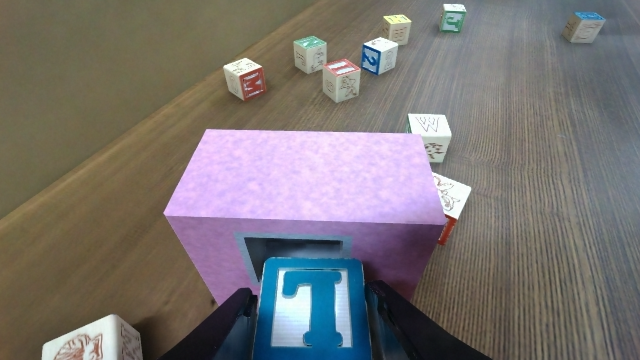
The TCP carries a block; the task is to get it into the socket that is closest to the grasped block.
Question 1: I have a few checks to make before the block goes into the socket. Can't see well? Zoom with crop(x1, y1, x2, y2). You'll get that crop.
crop(170, 100, 430, 360)
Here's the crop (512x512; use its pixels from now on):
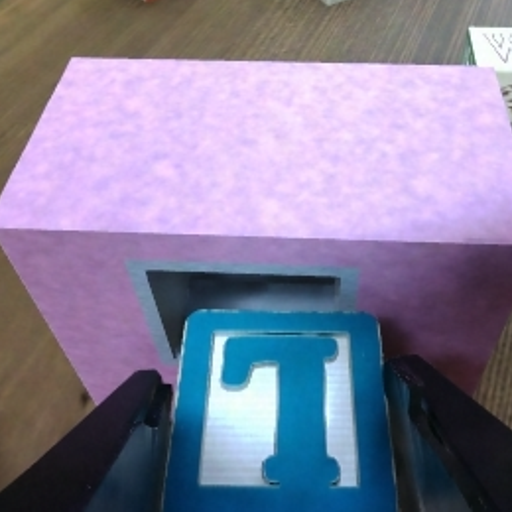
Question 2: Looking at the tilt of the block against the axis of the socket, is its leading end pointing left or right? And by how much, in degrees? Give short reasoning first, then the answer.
Leading end at (281,352)
20 mm back along its center line: (279,475)
If it were straight, that would be at (273,475)
The difference has a component of 7.0 px right
At about 6.53 px/mm, that's 7.0 / 6.53 = 1.1 mm
Its rear end leans asin(1.1 / 20) = 3° that way, so its leading end points left
Answer: left, 3°
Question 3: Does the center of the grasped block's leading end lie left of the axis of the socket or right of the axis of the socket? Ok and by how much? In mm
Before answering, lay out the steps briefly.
Leading end at (281,352), socket at (248,322)
Gap along the axis ≈ 3.6 mm
Pushed straight in, it lands at (282,334)
Its miss has a component of 35.2 px right
Scale that way ≈ 5.61 px/mm
Offset = 35.2 / 5.61 = 6.3 mm
Answer: right, 6.3 mm
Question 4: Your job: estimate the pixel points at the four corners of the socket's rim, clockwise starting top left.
(144,269), (341,276), (334,365), (174,359)
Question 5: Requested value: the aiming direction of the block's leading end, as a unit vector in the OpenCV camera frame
[0.00, -0.72, 0.69]
